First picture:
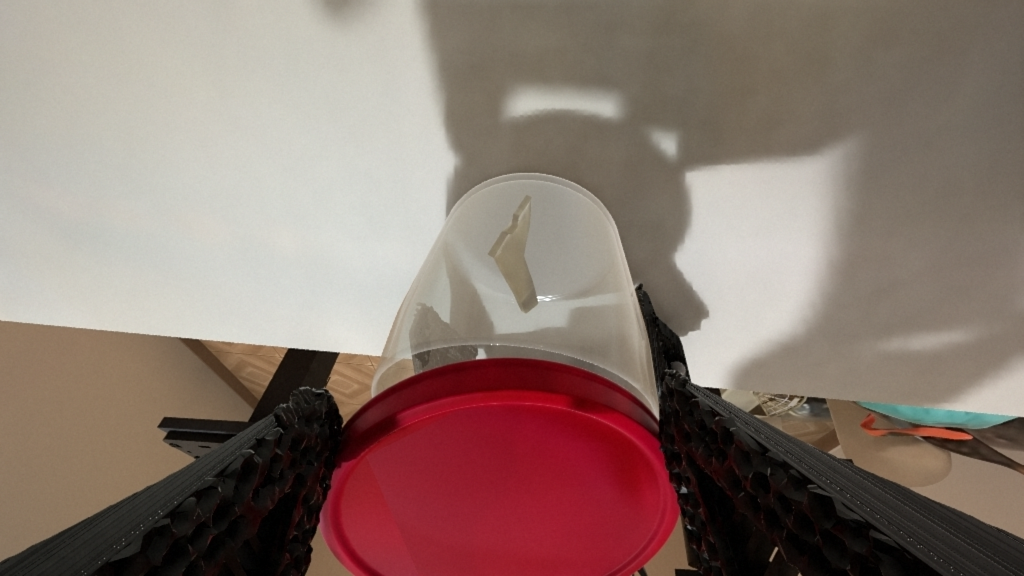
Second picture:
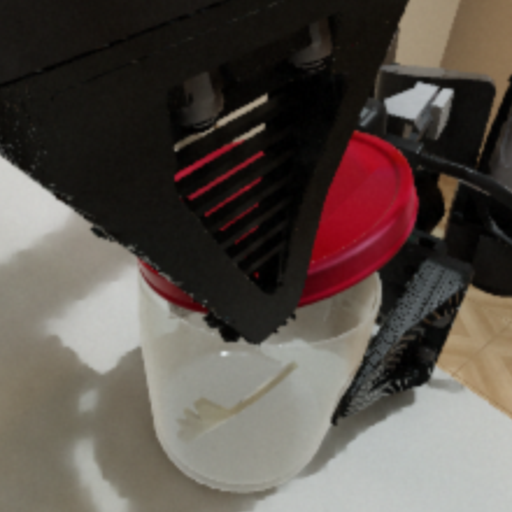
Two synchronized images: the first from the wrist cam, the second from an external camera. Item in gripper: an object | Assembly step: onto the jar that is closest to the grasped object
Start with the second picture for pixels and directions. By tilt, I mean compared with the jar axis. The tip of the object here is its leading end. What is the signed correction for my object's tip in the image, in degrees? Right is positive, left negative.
-20°

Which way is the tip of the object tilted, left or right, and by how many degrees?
Right, 20 degrees

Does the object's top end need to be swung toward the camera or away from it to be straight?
The top end needs to be swung away from the camera.

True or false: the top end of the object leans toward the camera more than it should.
True
